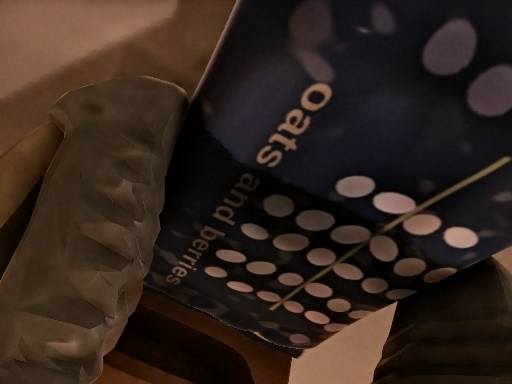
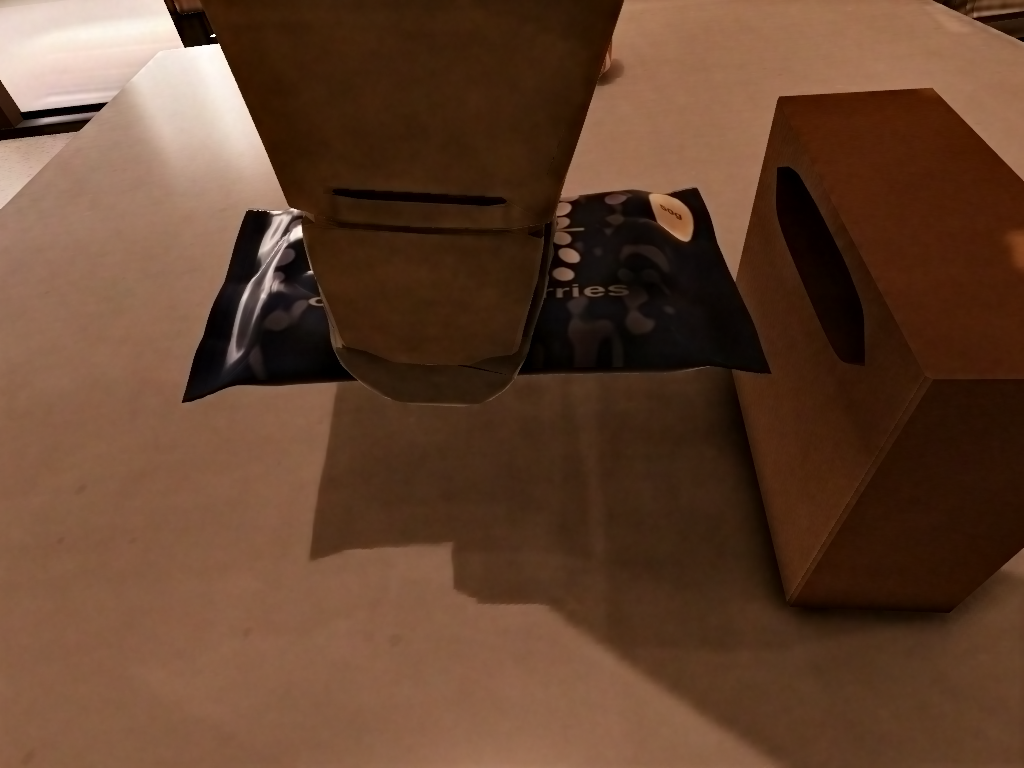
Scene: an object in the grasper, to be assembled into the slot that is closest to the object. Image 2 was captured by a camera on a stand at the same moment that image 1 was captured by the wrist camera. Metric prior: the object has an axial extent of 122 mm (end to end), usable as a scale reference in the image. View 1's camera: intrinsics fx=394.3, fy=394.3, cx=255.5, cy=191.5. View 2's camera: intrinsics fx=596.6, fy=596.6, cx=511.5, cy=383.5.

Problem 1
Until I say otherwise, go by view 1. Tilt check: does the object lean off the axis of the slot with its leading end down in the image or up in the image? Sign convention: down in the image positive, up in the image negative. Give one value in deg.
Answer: -1
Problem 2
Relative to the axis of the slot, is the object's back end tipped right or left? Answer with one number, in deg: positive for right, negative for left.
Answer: -4
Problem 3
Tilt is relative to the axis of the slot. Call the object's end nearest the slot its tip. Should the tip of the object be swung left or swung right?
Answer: It should be swung left.
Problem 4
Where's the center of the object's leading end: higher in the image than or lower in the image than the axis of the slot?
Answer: higher
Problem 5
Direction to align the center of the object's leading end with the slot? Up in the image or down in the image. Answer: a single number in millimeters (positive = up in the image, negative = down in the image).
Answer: -4.8
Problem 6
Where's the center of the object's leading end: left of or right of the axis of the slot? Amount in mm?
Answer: right, 5.3 mm
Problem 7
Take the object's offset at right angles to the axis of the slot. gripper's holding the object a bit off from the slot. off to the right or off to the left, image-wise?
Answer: to the right
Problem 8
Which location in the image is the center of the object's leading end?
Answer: [203, 316]
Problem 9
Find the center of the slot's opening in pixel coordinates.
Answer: [166, 343]
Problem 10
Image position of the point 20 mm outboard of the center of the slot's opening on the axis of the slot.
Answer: [192, 324]
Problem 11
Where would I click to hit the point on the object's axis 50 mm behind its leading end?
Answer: [285, 243]
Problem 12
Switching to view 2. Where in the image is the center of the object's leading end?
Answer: [730, 265]
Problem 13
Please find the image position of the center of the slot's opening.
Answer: [812, 251]
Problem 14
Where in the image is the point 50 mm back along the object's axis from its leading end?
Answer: [508, 273]
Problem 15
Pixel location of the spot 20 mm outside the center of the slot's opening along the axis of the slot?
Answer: [714, 254]
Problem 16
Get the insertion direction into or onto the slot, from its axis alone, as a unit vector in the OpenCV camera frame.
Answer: [0.99, 0.00, -0.12]
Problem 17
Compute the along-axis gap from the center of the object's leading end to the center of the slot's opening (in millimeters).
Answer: 15.0 mm
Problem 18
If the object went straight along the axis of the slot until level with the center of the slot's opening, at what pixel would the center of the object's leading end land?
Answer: [800, 263]
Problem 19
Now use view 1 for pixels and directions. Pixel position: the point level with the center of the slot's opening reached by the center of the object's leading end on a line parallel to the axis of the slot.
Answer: [184, 331]
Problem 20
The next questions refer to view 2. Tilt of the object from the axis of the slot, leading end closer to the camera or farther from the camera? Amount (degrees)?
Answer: farther, 5 degrees
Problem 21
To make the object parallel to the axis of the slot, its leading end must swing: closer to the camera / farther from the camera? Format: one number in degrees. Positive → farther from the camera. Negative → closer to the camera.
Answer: -5
